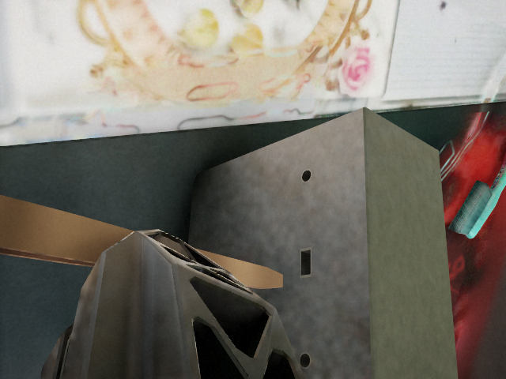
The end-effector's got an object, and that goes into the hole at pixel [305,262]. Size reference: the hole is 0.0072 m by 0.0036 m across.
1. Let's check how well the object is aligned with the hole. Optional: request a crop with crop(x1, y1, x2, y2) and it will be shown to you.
crop(220, 230, 360, 370)
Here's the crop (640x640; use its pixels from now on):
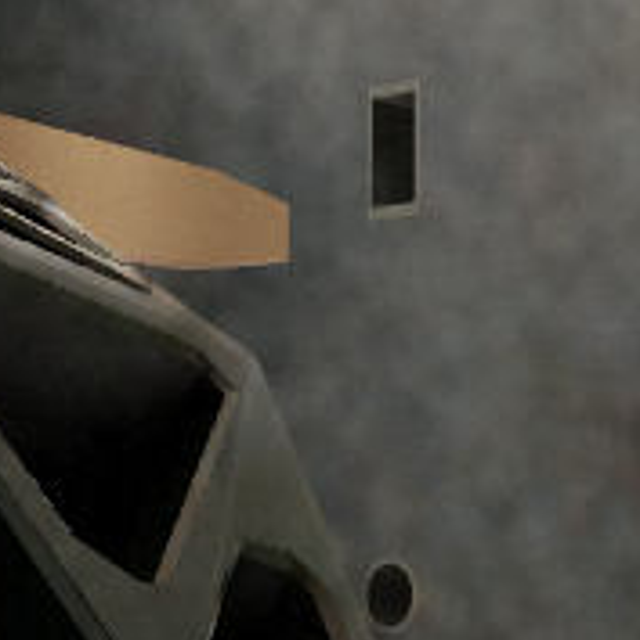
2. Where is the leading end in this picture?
[273, 234]
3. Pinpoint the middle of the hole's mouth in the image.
[393, 149]
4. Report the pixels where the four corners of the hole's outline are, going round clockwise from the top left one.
[372, 98], [415, 90], [414, 202], [371, 208]
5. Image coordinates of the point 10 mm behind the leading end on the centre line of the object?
[141, 208]
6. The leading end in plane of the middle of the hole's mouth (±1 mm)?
No
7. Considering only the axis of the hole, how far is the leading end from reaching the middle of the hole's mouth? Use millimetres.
15.6 mm
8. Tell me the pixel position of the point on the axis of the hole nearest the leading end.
[217, 105]
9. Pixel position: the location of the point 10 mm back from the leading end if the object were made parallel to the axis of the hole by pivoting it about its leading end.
[143, 208]
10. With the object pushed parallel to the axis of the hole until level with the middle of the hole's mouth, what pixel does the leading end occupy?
[452, 271]
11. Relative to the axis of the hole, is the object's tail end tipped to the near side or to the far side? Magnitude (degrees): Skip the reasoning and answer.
Far side, 0.9°
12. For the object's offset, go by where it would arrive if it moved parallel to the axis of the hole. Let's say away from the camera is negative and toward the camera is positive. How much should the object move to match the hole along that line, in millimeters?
-6.9 mm
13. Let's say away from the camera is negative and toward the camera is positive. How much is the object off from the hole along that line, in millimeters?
+6.9 mm
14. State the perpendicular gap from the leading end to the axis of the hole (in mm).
9.5 mm
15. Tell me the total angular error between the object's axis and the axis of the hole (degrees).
1.0°
